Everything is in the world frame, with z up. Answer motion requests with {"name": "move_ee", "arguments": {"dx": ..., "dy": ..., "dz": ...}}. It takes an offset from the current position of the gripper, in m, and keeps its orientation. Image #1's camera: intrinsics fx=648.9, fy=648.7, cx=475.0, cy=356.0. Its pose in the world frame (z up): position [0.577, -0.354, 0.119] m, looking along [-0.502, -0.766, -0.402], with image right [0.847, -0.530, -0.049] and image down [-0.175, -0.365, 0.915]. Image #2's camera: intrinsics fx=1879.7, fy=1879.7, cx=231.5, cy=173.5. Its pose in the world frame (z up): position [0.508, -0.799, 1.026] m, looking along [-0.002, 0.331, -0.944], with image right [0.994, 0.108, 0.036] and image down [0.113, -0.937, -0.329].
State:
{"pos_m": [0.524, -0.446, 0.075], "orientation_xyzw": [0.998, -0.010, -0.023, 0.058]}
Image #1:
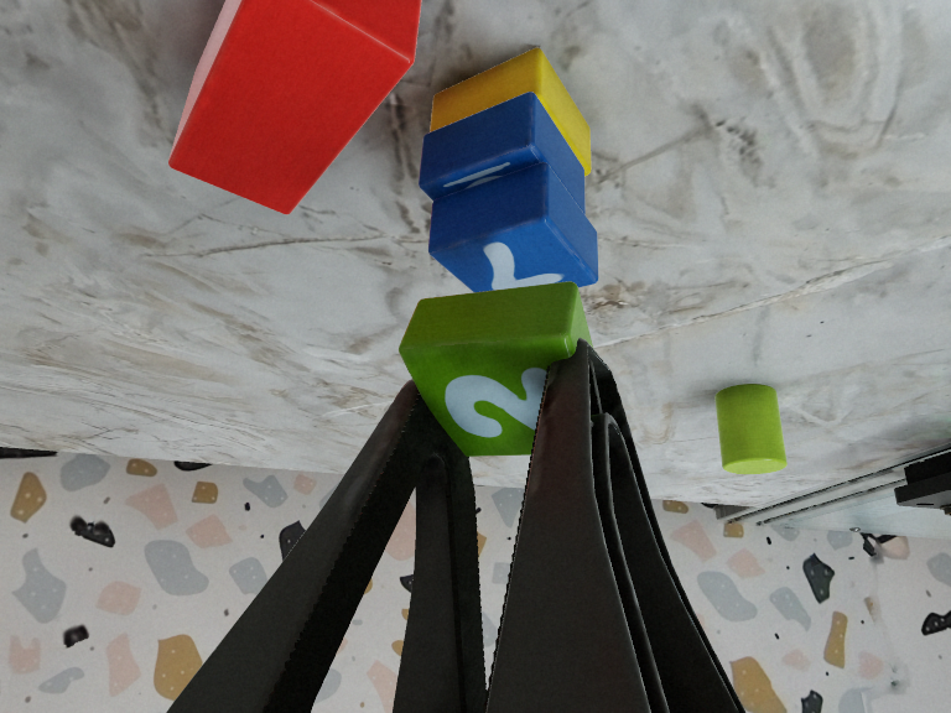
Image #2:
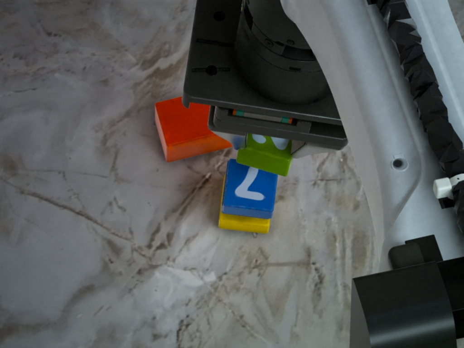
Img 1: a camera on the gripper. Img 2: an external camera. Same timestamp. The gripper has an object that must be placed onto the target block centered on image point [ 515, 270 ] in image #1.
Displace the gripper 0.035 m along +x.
{"name": "move_ee", "arguments": {"dx": 0.035, "dy": 0.000, "dz": 0.000}}

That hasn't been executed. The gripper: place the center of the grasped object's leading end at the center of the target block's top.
{"name": "move_ee", "arguments": {"dx": -0.007, "dy": -0.011, "dz": -0.024}}
